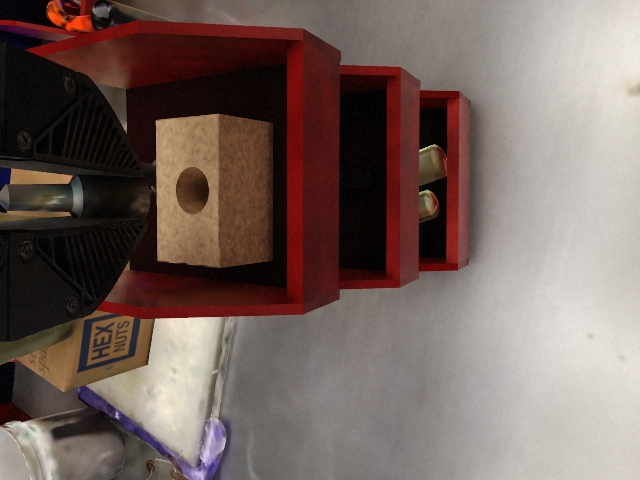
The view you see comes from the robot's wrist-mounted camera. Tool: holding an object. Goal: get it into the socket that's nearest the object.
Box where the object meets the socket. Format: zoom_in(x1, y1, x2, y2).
zoom_in(0, 0, 370, 370)
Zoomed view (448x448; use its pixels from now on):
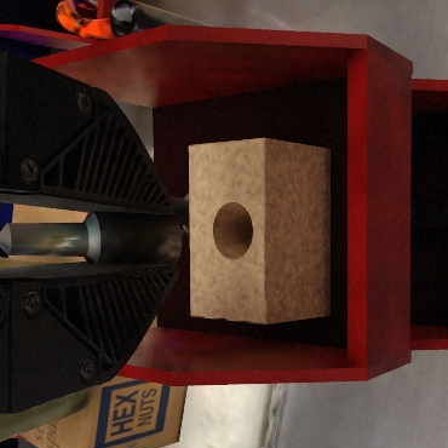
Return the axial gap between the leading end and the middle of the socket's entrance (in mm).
27
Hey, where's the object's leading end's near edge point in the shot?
[181, 240]
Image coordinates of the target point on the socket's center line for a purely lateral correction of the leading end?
[161, 229]
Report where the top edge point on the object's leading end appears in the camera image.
[170, 213]
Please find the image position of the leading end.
[171, 239]
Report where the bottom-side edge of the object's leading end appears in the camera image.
[171, 266]
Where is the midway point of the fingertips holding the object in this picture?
[130, 237]
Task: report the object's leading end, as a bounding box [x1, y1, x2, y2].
[161, 213, 181, 265]
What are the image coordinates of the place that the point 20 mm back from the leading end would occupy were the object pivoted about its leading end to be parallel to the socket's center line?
[108, 239]
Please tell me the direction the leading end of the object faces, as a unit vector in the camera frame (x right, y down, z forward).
[0.78, -0.04, 0.63]
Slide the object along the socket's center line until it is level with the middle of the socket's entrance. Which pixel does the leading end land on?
[242, 239]
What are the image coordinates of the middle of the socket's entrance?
[232, 230]
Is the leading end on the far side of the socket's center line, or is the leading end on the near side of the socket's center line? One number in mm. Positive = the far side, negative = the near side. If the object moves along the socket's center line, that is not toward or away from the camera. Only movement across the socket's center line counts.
-4
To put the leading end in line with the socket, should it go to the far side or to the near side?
Far side
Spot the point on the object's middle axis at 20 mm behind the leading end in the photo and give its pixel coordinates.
[98, 239]
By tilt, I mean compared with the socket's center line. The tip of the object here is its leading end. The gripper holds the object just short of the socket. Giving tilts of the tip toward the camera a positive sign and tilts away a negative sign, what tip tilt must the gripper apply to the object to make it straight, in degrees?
-16°
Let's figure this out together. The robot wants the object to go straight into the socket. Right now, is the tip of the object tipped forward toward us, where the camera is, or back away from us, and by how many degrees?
Forward toward us, 16 degrees.
